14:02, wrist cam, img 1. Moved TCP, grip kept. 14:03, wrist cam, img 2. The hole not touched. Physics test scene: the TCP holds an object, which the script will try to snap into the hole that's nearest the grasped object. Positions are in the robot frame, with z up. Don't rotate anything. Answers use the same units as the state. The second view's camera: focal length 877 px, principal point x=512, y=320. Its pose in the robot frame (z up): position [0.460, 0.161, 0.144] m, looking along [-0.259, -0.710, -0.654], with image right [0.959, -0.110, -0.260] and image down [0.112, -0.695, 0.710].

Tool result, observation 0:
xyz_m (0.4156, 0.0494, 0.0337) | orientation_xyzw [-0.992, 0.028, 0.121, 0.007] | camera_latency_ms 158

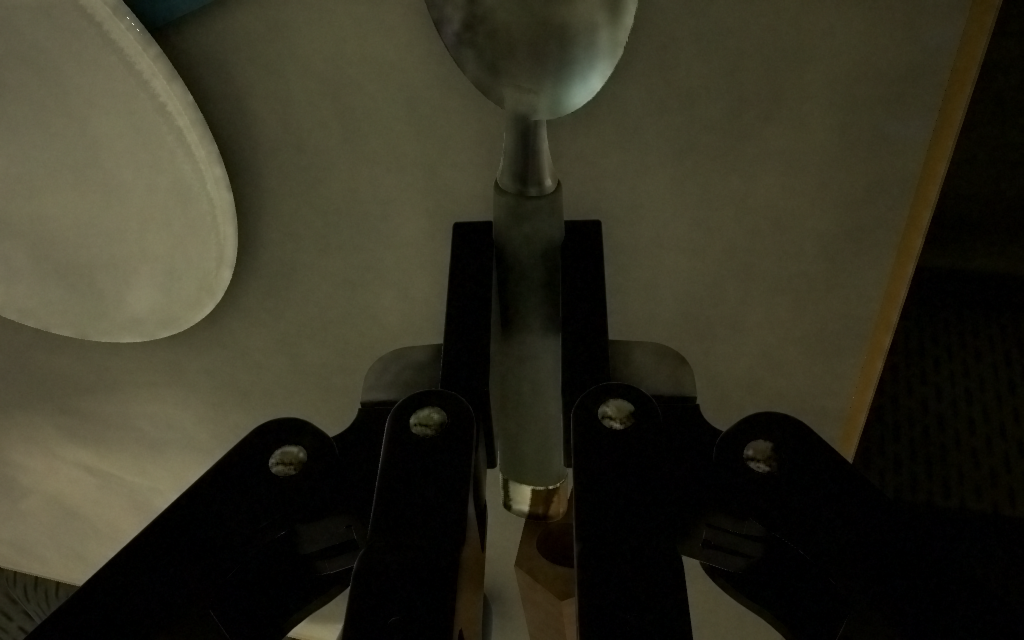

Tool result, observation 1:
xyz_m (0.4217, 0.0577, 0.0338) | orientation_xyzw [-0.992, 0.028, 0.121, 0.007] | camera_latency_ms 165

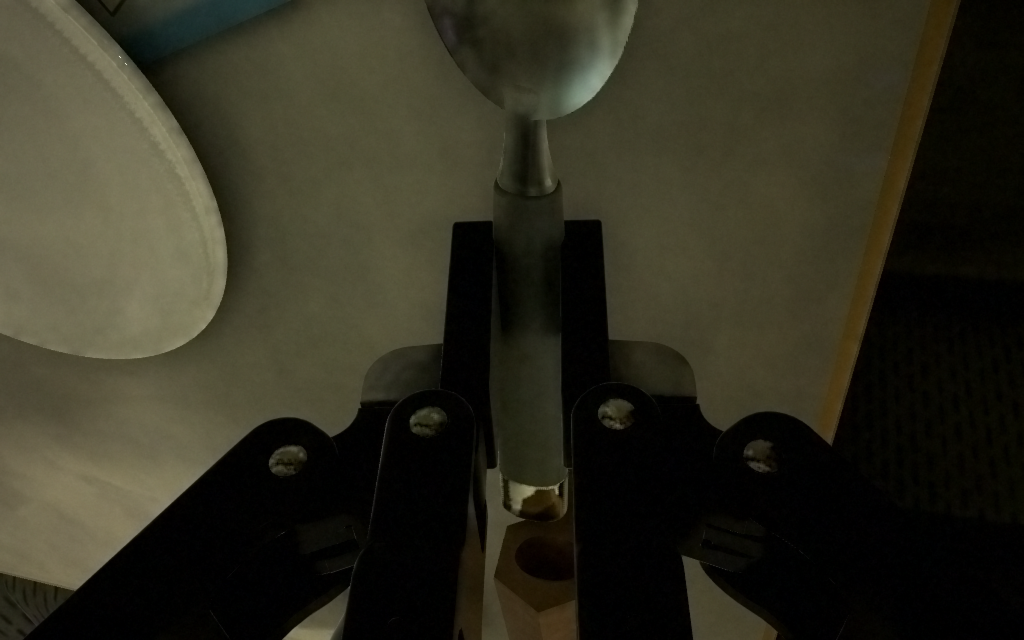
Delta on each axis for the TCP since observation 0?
(0.0061, 0.0083, 0.0001)
